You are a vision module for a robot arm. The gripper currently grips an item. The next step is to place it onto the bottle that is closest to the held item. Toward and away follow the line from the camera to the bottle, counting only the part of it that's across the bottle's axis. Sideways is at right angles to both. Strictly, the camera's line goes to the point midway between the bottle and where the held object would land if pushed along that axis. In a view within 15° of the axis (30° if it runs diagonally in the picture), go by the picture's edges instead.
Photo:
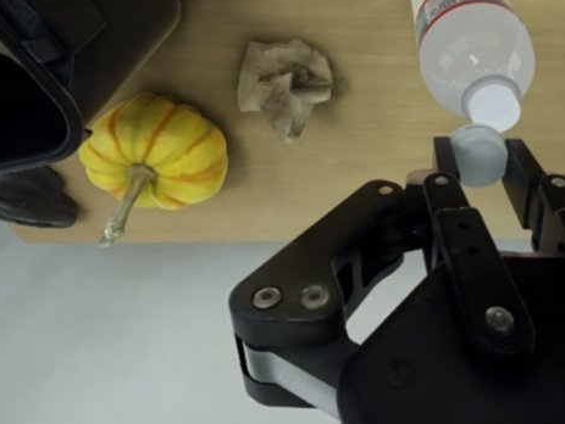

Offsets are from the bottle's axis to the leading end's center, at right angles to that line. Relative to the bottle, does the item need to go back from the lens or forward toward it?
Forward toward the lens, 8.8 mm.
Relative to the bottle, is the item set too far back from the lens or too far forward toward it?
Too far back from the lens, 8.8 mm.
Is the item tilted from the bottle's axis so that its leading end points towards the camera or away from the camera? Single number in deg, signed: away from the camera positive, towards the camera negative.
11
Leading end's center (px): [474, 150]
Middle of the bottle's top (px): [496, 115]
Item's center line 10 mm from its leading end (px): [477, 162]
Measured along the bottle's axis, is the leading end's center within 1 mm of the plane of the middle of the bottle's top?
No
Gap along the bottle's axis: 8.8 mm
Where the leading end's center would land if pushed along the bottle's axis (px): [471, 137]
